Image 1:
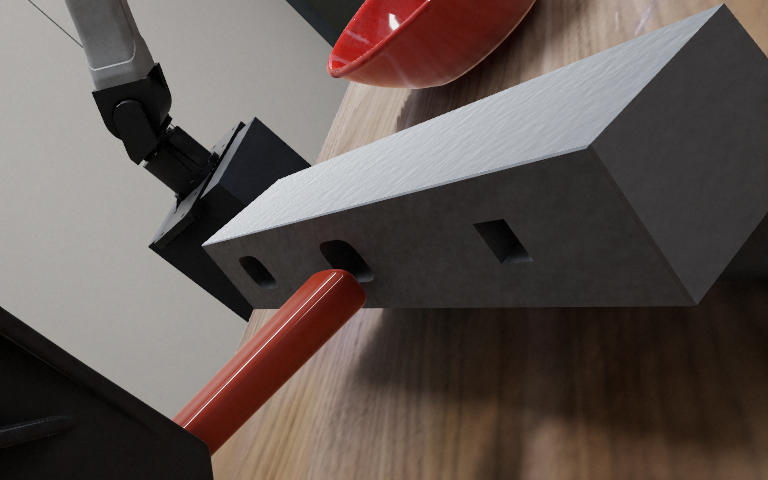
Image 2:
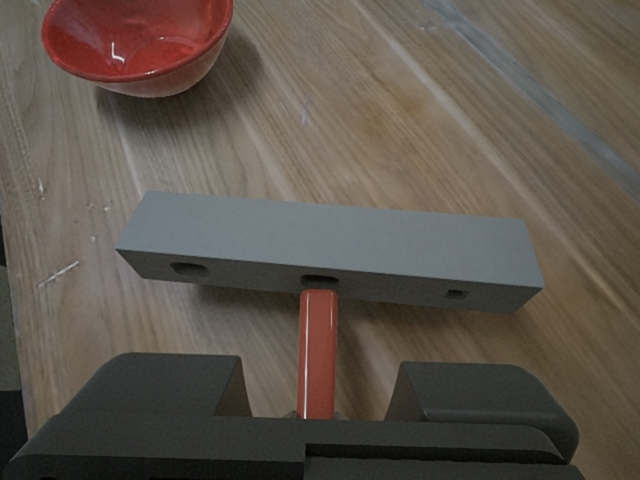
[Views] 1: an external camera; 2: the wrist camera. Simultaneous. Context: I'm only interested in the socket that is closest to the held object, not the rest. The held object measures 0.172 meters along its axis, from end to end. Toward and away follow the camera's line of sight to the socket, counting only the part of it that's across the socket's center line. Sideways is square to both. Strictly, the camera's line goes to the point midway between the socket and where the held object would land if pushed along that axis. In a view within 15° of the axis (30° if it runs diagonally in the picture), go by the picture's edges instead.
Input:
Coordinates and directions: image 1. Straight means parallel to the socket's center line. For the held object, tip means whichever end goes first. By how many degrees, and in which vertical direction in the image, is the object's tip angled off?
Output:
2° up
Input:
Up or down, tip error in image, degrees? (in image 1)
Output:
Up 2°
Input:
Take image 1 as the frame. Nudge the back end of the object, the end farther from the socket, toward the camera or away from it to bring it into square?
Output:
Away from it
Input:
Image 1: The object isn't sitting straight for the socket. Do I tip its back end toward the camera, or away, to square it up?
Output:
Away
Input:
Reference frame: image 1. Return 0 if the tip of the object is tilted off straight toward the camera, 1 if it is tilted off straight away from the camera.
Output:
1
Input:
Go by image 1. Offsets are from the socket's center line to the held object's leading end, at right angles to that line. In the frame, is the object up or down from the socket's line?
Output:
It's down from the line in the frame.
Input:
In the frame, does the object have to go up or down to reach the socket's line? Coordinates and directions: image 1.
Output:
It has to go up in the frame.
